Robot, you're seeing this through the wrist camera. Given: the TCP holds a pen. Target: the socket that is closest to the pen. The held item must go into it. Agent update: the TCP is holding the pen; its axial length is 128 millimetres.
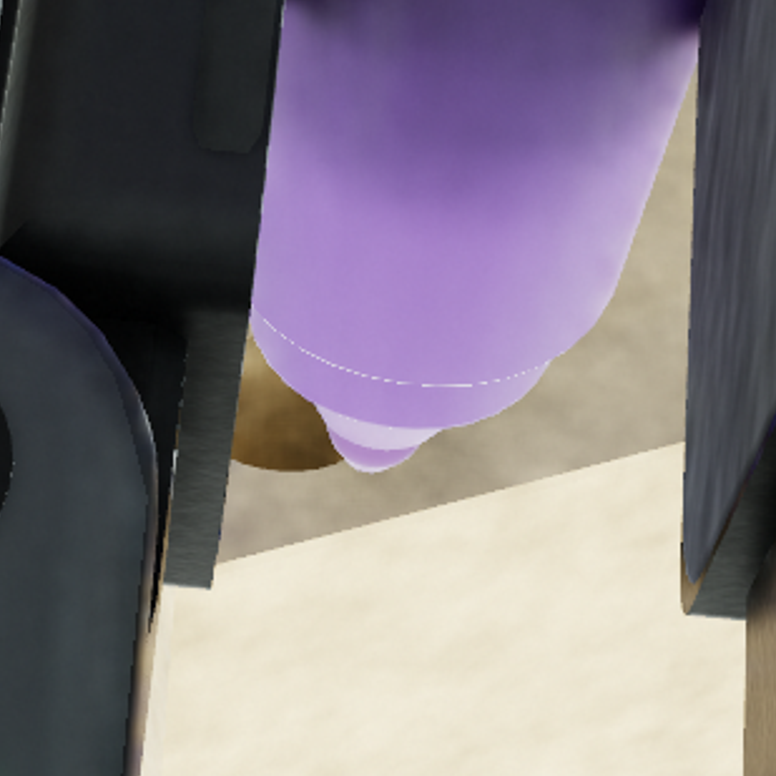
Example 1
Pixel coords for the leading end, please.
(368, 456)
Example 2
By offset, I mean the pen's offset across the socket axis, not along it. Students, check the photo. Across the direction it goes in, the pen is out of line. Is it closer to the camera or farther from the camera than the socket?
Closer
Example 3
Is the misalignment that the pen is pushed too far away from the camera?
No
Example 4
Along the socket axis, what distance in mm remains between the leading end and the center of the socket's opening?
5 mm
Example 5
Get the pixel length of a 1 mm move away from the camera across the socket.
16.4
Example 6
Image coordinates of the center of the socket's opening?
(284, 402)
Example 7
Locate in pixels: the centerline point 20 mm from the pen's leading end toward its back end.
(408, 281)
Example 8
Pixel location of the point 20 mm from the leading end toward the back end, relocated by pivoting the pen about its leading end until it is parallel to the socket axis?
(406, 149)
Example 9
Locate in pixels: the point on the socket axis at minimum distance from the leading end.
(290, 338)
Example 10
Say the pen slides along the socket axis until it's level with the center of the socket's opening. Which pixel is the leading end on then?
(360, 519)
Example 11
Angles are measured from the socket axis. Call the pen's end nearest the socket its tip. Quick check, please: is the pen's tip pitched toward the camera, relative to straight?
No
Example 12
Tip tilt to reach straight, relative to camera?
19° toward the camera.
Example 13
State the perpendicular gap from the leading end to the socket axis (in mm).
8
